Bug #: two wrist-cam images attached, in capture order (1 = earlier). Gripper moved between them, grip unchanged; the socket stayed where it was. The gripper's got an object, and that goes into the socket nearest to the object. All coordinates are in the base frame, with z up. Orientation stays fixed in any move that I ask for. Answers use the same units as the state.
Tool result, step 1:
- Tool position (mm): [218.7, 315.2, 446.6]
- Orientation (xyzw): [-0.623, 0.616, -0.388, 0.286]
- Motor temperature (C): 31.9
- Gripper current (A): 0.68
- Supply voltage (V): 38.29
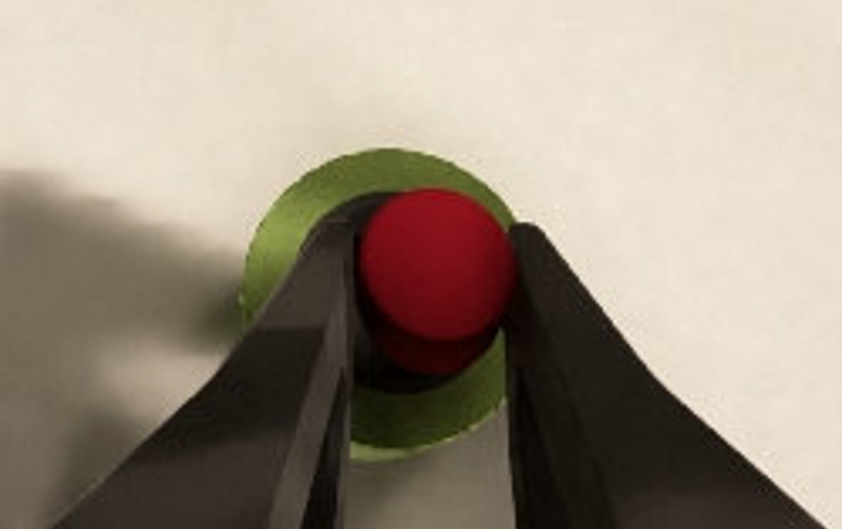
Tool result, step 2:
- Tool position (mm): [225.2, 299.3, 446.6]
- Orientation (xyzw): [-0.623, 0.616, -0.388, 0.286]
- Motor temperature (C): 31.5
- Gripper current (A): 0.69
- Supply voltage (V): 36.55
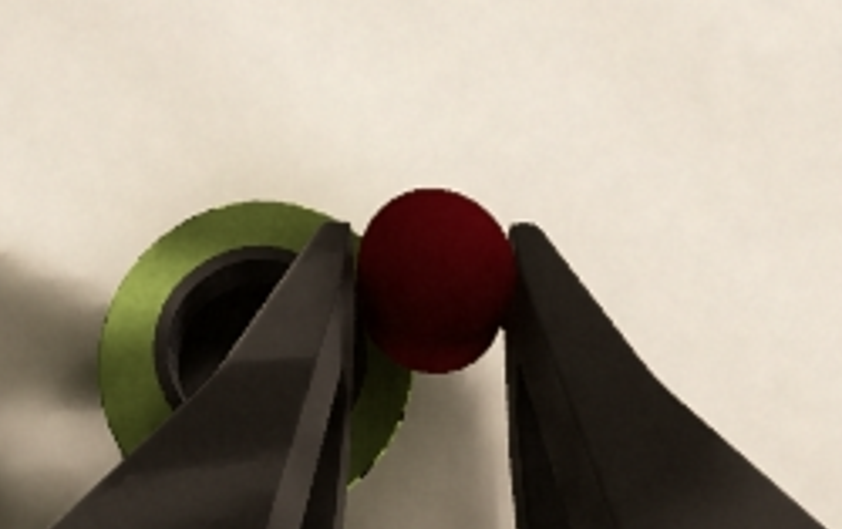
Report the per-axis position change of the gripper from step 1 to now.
[6.5, -15.9, 0.0]
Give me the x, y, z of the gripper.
[225.2, 299.3, 446.6]
